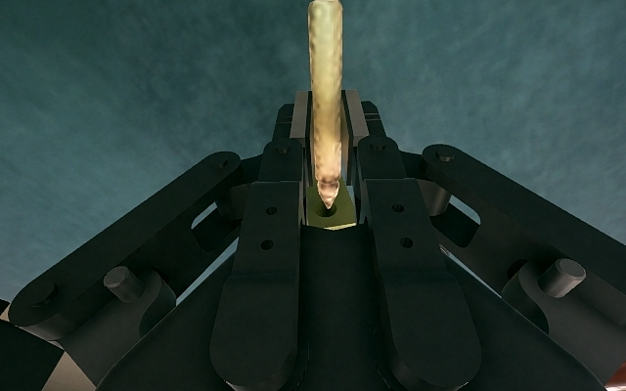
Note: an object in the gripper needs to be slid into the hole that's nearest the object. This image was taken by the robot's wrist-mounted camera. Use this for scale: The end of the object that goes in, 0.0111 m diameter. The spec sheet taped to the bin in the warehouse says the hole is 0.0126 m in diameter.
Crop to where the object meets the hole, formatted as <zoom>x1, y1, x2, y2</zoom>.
<zoom>270, 150, 400, 280</zoom>
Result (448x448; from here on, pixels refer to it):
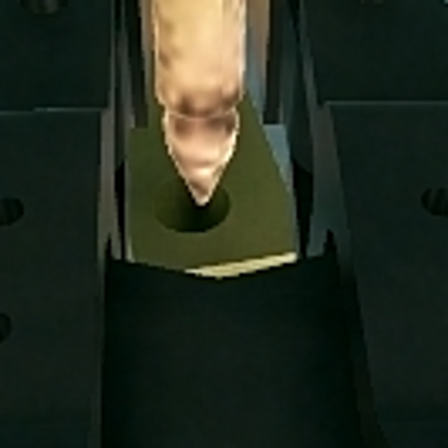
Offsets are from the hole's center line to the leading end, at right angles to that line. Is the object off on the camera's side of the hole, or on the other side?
the camera's side
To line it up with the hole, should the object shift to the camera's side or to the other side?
the other side
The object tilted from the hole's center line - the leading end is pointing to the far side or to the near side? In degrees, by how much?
10° to the near side
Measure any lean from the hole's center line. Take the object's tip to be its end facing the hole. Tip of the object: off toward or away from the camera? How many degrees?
Toward, 10°
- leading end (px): x=201, y=200
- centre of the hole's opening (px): x=191, y=204
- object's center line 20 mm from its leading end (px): x=199, y=88
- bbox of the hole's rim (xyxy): [151, 176, 230, 233]
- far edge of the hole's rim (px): x=190, y=176
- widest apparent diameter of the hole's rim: 79 px
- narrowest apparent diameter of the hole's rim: 57 px
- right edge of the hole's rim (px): x=230, y=203
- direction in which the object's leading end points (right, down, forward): [0.04, 0.83, 0.55]
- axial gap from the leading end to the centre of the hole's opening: 3.0 mm
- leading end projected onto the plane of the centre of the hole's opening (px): x=201, y=214
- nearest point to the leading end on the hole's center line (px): x=190, y=190
